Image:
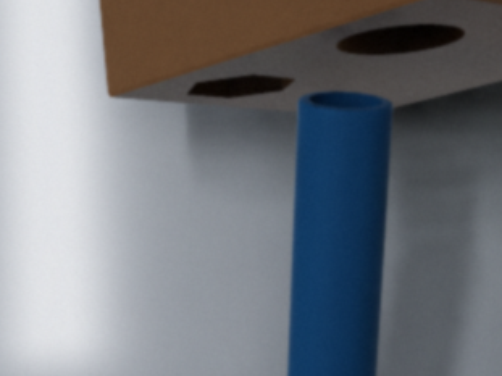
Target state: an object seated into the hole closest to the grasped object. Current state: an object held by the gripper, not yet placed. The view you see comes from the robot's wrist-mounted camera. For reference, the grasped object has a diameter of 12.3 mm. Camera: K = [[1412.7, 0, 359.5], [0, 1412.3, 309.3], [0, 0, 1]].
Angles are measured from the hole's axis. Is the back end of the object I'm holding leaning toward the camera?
No.
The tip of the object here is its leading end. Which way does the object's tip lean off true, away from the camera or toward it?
Toward
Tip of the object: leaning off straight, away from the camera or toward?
Toward
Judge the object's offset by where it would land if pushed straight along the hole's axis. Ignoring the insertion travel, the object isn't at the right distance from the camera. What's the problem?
It's too close to the camera.
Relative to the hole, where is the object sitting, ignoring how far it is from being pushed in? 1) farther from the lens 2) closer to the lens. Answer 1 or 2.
2
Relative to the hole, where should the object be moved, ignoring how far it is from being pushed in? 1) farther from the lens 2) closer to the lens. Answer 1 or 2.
1
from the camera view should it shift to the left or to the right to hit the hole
to the right
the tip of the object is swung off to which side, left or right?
right
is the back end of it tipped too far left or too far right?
left
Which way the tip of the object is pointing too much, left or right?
It points too much to the right.
